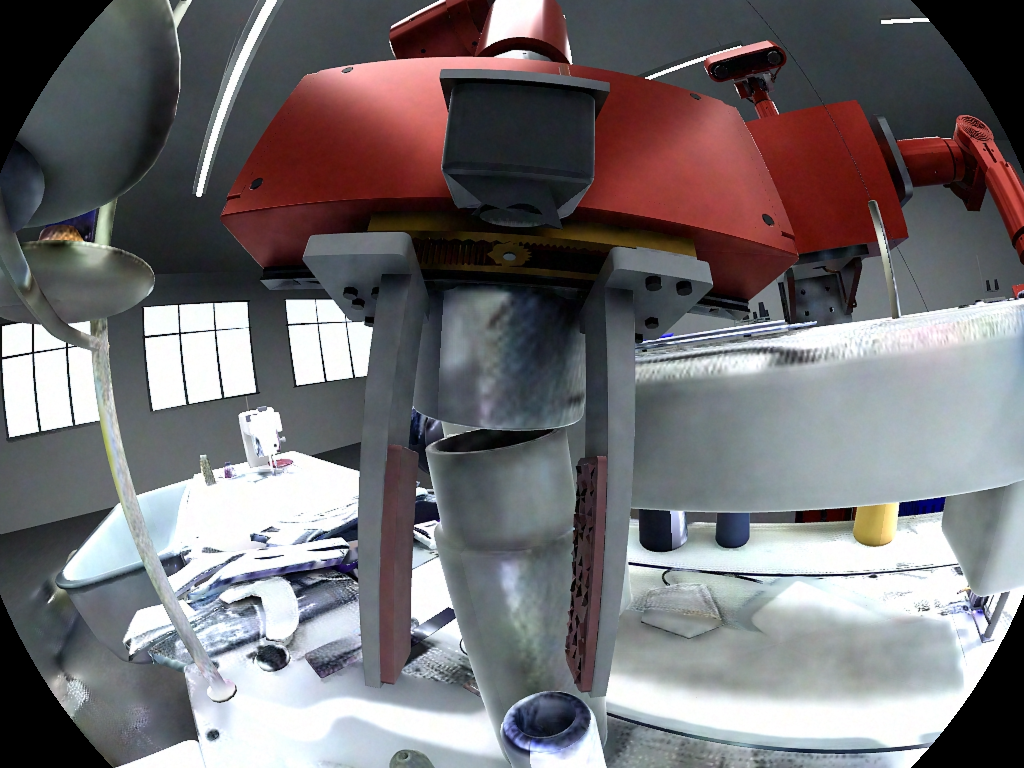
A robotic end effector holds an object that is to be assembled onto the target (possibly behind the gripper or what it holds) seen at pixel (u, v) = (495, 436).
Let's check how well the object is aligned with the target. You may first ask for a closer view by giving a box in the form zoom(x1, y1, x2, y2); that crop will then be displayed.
zoom(380, 190, 660, 470)
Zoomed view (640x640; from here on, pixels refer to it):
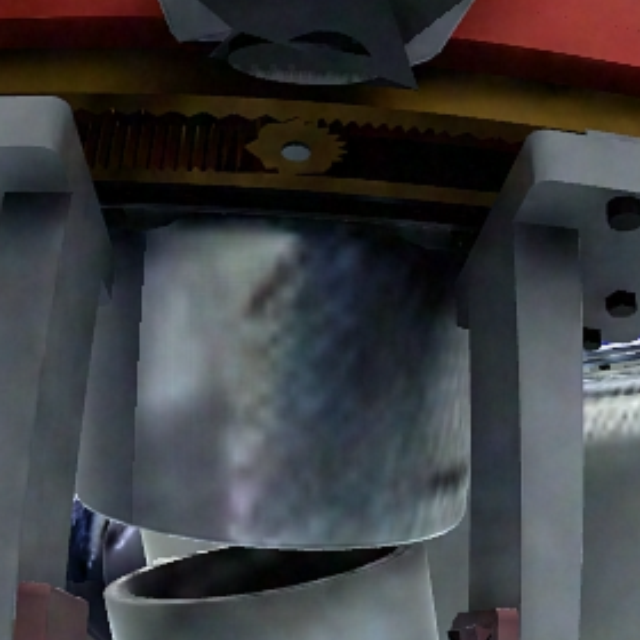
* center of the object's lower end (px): [268, 496]
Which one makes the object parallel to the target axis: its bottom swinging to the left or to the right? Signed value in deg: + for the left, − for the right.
-13
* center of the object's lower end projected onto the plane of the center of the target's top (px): [279, 561]
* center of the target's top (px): [263, 562]
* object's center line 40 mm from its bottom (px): [284, 248]
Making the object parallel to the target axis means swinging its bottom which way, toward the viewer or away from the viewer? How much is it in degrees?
toward, 7 degrees
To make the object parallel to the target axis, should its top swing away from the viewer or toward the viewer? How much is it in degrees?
away, 7 degrees
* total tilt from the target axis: 15 degrees
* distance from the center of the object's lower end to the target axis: 3 mm
